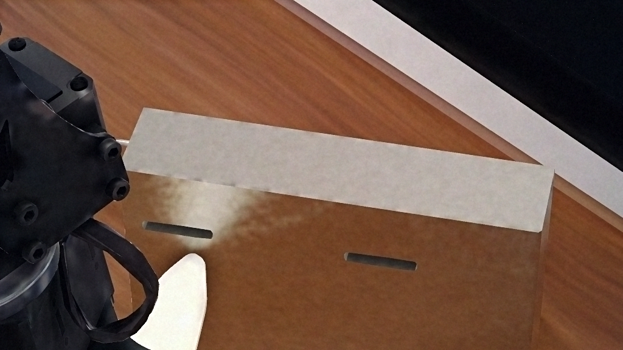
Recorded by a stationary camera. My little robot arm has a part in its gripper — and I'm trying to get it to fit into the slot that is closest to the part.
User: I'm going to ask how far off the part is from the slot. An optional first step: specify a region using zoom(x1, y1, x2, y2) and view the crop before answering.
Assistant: zoom(80, 160, 270, 350)
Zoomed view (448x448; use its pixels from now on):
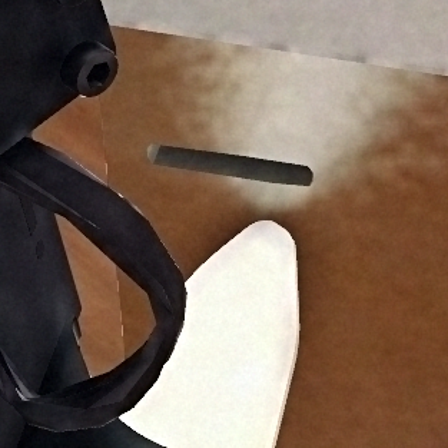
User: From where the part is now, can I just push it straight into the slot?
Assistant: No. Twist the part 21 degrees clockwise, as seen from its back end. Move the part 7 mm to the left and 5 mm nearer to the camera. Then guide it straight in.
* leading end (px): (266, 222)
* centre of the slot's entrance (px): (230, 165)
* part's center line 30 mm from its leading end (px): (199, 396)
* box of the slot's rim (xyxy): [147, 144, 313, 185]
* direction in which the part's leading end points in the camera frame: [0.23, -0.67, 0.71]
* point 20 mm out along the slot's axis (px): (186, 280)
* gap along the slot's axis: 2 mm
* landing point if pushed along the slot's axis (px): (270, 211)
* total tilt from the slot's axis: 1 degree
